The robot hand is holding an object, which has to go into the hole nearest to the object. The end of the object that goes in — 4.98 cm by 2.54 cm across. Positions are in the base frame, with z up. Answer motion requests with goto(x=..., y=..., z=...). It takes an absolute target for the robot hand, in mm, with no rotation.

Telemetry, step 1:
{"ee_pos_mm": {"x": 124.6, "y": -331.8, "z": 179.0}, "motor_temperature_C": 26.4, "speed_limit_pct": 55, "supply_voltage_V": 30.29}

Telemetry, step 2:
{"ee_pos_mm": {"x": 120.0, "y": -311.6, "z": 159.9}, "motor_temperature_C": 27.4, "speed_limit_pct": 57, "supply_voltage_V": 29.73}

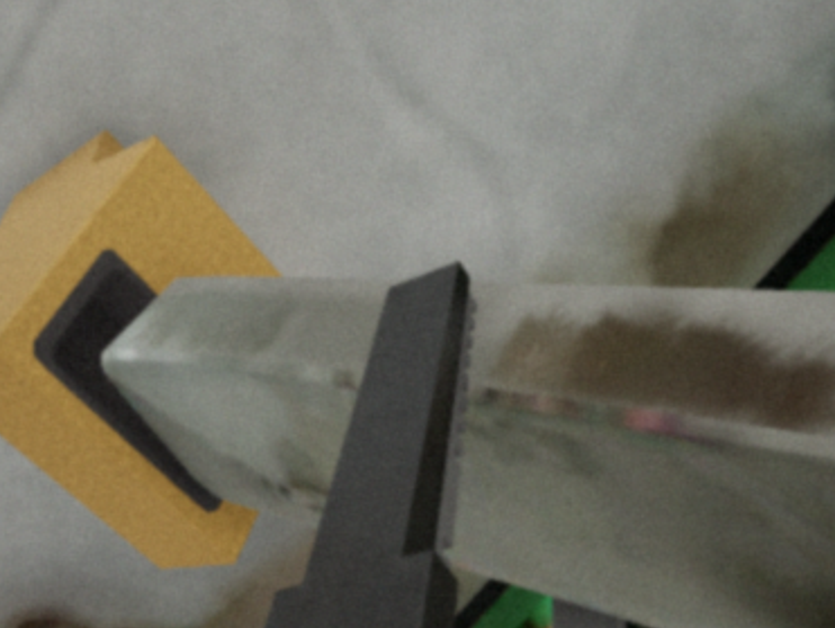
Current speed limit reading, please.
57%
